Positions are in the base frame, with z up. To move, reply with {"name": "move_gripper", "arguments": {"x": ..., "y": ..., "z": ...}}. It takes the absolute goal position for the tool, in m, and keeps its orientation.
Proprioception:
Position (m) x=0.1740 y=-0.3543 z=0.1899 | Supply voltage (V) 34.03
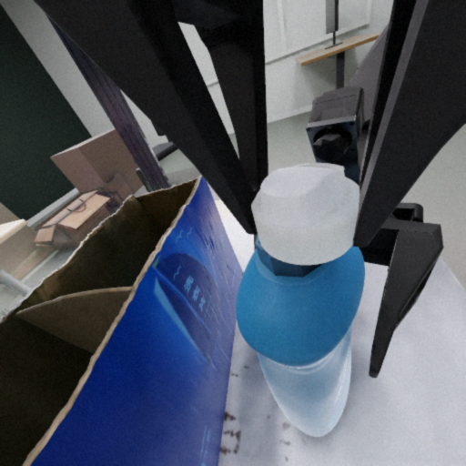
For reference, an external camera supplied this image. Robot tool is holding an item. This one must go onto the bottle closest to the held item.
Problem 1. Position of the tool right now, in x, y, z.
x=0.1740 y=-0.3543 z=0.1899
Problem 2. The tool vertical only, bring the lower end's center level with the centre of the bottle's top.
{"name": "move_gripper", "arguments": {"x": 0.1740, "y": -0.3543, "z": 0.1857}}
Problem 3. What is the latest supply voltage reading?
34.03 V
